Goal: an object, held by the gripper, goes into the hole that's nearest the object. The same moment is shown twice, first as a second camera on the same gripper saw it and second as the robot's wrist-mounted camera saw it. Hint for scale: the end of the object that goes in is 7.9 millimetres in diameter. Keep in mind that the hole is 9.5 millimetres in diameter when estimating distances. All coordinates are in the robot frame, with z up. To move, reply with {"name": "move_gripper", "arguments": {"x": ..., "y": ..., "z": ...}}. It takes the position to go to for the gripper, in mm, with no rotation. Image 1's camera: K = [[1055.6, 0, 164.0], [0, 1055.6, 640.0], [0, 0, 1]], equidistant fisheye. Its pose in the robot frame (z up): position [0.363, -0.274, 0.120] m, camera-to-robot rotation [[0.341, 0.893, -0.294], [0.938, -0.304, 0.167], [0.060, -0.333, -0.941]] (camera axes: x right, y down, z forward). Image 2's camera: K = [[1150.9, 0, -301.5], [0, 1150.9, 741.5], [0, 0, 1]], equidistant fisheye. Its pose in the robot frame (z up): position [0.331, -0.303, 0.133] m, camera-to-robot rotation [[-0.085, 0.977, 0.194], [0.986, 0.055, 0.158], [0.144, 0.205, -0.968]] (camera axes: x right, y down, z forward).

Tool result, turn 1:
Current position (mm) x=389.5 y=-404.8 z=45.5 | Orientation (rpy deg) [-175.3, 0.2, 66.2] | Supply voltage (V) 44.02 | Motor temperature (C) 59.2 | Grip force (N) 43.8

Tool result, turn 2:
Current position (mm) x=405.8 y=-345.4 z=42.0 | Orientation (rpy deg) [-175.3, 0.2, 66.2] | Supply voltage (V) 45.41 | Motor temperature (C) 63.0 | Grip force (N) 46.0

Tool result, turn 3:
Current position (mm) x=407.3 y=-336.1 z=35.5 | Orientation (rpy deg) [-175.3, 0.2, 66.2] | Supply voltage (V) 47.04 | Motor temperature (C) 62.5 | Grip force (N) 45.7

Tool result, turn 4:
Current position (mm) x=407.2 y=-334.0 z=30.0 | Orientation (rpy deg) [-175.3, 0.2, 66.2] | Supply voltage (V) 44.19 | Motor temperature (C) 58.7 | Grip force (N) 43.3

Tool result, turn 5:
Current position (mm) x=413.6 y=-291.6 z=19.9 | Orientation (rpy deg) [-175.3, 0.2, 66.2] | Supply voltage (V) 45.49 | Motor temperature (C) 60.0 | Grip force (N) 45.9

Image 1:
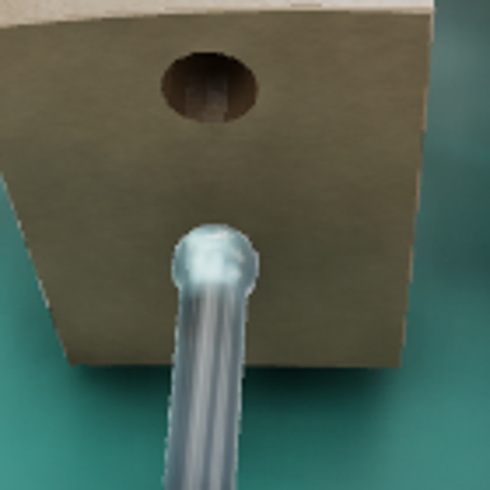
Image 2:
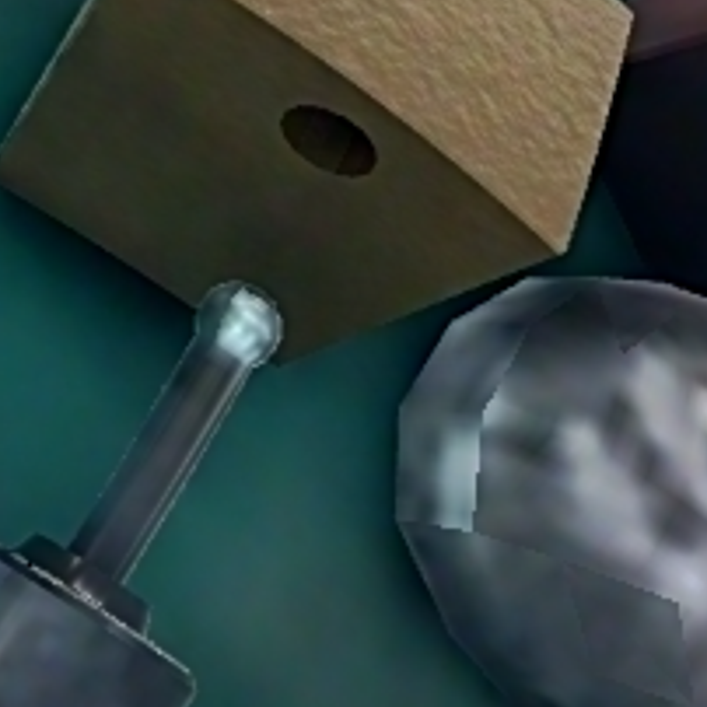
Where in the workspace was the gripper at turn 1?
x=389.5 y=-404.8 z=45.5
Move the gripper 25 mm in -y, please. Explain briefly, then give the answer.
Now at x=413.6 y=-291.6 z=19.9
Move by x=0.0 y=-25.0 z=0.0
x: 413.6 + 0.0 = 413.6
y: -291.6 - 25.0 = -316.6
z: 19.9 + 0.0 = 19.9
Answer: {"name": "move_gripper", "arguments": {"x": 413.6, "y": -316.6, "z": 19.9}}
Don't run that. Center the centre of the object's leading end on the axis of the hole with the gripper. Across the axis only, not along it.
{"name": "move_gripper", "arguments": {"x": 412.7, "y": -293.5, "z": 24.2}}
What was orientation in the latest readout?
[-175.3, 0.2, 66.2]
